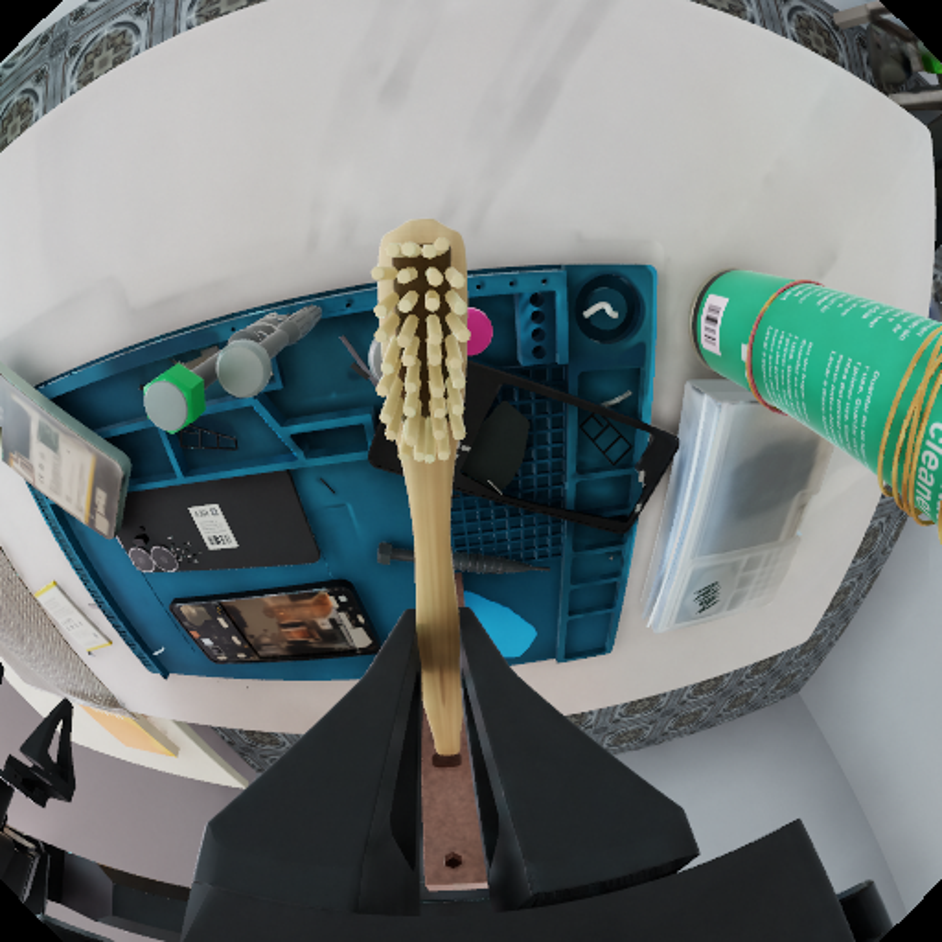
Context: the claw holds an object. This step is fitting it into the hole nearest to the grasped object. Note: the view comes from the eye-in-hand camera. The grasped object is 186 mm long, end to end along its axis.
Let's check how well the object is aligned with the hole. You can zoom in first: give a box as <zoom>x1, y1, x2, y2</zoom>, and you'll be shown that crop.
<zoom>340, 640, 530, 830</zoom>
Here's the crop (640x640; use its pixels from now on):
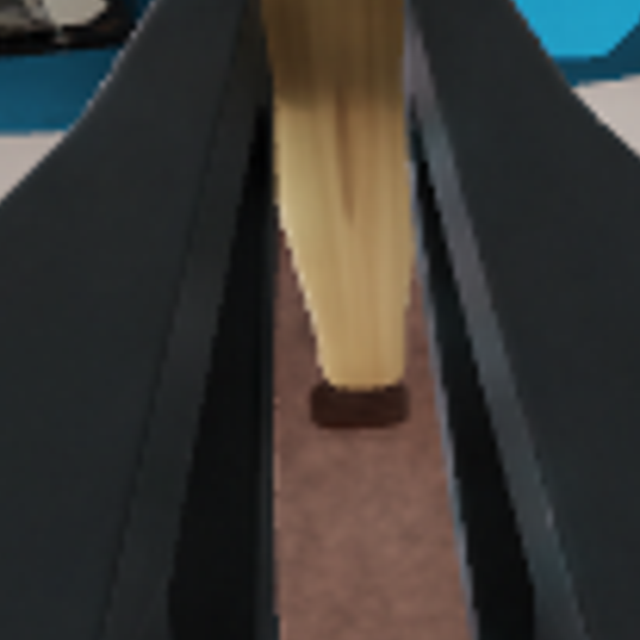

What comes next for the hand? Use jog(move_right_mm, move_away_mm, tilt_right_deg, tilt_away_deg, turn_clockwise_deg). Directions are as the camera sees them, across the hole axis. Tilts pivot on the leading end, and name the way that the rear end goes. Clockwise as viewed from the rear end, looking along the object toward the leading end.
jog(-0.9, 0.4, 1, 7, 0)

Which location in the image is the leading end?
(364, 379)

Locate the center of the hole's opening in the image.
(359, 403)

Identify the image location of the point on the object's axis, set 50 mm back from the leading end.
(353, 240)

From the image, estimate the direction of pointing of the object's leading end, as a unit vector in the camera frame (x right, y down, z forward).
[-0.02, 0.81, 0.59]

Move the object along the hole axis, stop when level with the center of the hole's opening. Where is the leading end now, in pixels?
(366, 406)

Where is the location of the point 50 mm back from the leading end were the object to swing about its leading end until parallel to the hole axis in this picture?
(354, 188)
